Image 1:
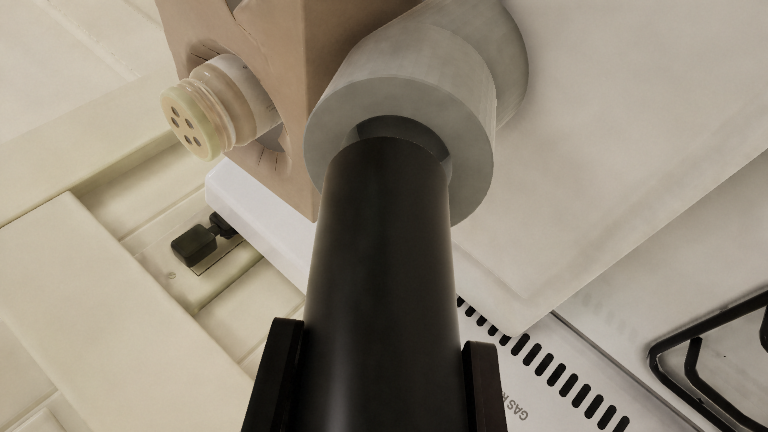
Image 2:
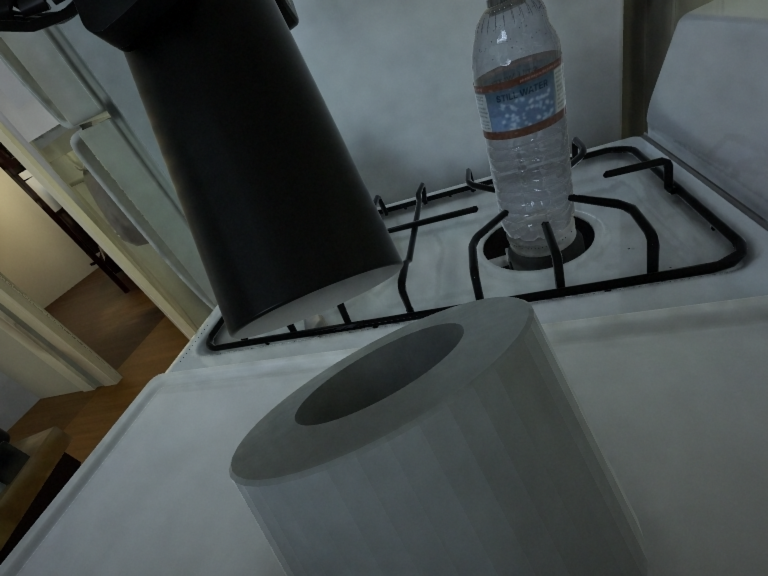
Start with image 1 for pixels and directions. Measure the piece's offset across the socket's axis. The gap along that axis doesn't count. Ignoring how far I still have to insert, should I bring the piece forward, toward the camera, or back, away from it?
I should bring it back.
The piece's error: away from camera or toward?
Toward the camera.
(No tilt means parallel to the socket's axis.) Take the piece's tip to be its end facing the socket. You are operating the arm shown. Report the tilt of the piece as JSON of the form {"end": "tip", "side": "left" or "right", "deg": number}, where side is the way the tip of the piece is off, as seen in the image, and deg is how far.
{"end": "tip", "side": "left", "deg": 9}
